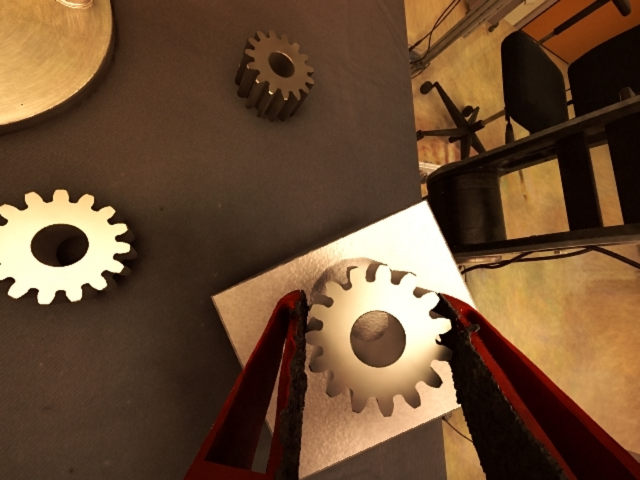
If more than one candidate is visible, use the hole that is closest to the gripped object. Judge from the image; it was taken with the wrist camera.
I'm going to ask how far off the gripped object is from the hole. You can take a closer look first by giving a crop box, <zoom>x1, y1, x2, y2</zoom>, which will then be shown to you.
<zoom>280, 170, 510, 400</zoom>
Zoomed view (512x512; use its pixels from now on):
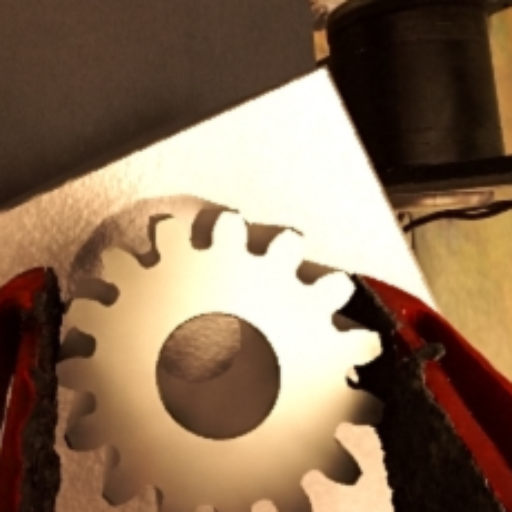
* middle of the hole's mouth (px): [175, 306]
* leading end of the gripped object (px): [194, 335]
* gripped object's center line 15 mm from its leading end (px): [207, 356]
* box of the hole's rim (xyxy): [64, 195, 287, 419]
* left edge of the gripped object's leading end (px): [68, 333]
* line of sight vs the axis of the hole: 14.4 degrees
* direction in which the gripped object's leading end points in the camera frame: [0.05, 0.09, 0.99]

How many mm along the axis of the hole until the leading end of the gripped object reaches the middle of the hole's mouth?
Hard to tell when looking along the axis: about 19 to 33 mm. A look from the side would help.
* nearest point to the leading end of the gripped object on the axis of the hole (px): [193, 335]
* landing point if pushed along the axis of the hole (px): [177, 306]

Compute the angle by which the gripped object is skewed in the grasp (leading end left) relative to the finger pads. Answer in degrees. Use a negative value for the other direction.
-0.2

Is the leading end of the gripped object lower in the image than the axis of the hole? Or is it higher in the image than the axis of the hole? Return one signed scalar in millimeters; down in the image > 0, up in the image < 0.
0.0

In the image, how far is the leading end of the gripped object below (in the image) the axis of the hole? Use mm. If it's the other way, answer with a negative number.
0.0

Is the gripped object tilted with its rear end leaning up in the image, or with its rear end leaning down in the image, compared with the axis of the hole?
up

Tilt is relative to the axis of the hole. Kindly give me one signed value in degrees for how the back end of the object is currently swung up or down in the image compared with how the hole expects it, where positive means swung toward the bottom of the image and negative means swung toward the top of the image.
-3.7°

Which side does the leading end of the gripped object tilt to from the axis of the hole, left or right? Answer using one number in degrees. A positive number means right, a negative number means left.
2.6
